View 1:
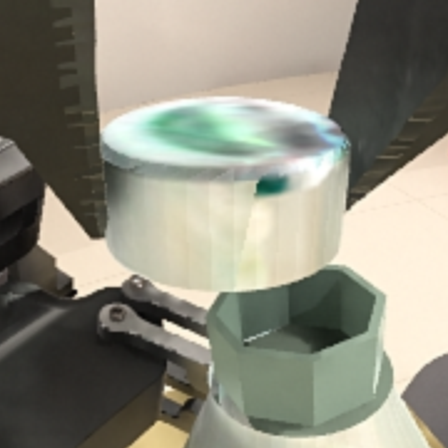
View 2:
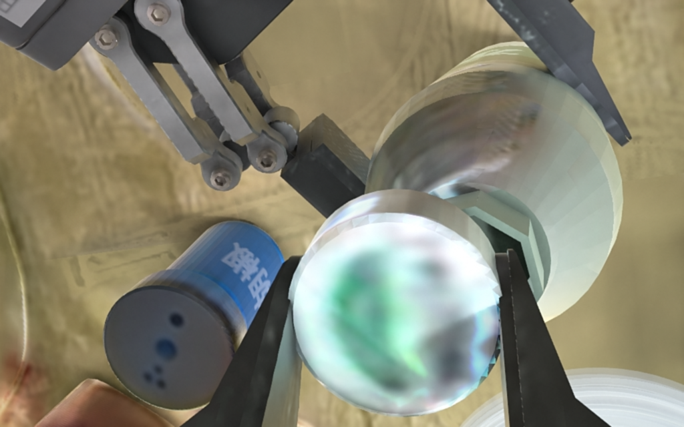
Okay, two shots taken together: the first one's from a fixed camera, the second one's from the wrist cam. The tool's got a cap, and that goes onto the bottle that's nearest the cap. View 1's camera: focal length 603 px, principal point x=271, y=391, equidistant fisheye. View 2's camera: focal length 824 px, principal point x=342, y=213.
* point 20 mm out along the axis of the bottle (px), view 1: x=291, y=168
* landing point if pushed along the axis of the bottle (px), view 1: x=231, y=303
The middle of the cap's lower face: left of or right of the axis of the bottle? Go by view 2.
left
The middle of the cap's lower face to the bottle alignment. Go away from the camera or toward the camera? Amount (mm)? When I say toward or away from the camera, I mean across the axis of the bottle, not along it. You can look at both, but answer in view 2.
0.1 mm away
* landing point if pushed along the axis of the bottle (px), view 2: x=412, y=260
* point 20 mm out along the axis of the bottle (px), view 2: x=452, y=328
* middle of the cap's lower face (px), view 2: x=401, y=283
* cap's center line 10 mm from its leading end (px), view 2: x=397, y=309
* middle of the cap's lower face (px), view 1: x=223, y=232
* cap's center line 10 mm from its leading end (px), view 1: x=223, y=160
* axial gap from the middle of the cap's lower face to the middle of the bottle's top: 11.2 mm
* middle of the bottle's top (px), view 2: x=464, y=280
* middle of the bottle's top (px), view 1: x=297, y=304
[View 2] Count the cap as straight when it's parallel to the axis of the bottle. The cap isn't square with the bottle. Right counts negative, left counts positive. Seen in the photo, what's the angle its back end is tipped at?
-6°
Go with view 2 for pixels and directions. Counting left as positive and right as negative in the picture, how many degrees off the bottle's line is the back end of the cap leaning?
-6°
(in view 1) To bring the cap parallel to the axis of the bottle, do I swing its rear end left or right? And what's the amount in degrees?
6 deg left
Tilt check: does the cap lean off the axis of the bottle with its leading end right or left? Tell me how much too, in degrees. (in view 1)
6 deg left
